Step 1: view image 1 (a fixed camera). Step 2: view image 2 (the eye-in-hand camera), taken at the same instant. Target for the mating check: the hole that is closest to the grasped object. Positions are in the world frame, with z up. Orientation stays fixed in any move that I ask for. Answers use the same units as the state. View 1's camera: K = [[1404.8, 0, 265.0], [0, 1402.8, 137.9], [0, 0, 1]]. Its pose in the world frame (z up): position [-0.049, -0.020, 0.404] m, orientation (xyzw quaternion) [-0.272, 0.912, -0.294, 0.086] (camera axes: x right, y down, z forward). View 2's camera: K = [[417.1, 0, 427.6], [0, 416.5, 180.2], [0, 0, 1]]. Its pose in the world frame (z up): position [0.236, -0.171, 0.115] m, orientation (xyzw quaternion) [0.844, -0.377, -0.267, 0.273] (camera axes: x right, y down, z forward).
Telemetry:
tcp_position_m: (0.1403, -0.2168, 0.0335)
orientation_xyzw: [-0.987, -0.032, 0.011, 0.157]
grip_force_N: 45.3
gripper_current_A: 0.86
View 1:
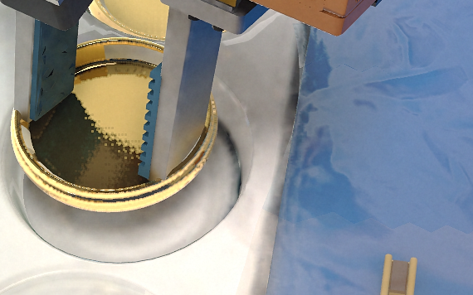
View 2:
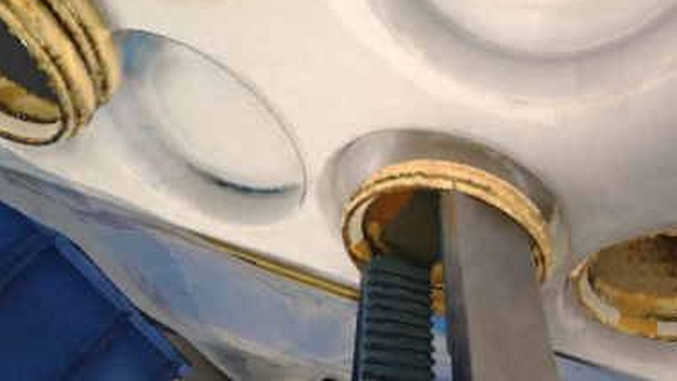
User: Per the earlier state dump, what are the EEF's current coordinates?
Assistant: (0.1403, -0.2168, 0.0335)
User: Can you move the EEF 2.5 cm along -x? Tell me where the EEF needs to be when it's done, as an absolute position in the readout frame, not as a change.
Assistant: (0.1153, -0.2168, 0.0335)
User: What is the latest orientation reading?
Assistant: [-0.987, -0.032, 0.011, 0.157]
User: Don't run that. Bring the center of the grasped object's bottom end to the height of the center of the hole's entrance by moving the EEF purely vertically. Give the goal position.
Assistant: (0.1403, -0.2168, 0.0297)
